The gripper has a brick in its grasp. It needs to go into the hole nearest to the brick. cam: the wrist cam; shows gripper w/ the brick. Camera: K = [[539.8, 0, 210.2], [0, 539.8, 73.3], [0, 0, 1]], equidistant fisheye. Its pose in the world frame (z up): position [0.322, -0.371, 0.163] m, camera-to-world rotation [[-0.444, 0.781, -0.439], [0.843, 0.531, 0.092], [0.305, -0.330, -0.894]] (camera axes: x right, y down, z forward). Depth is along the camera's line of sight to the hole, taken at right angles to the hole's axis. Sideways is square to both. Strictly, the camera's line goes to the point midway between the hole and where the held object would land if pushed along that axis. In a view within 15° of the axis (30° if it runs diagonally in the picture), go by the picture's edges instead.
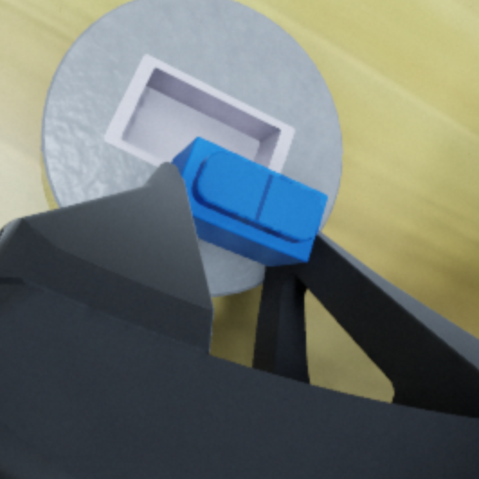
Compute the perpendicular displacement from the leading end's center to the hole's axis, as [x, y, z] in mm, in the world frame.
[-15.9, -12.0, 0.0]

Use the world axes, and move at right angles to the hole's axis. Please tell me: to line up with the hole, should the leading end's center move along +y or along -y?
-y

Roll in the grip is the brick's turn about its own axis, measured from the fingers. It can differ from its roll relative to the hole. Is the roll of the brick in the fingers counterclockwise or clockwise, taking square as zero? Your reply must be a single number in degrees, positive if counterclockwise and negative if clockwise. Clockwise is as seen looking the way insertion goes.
0

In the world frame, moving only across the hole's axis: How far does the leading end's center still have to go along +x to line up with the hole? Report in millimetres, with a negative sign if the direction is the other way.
-15.9

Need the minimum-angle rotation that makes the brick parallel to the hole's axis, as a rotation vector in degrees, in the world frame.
[-1, 2, 0]

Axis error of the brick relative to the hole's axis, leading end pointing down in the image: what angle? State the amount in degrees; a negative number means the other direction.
2
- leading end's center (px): [222, 213]
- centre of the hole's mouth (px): [204, 134]
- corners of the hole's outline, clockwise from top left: [154, 66], [281, 129], [255, 202], [119, 139]
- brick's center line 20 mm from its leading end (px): [256, 200]
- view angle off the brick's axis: 21°
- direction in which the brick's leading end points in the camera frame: [-0.31, 0.37, 0.88]
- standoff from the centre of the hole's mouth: 3.9 mm
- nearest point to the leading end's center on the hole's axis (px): [209, 130]
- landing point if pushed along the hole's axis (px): [217, 214]
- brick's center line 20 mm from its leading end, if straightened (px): [255, 204]
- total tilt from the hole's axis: 2°
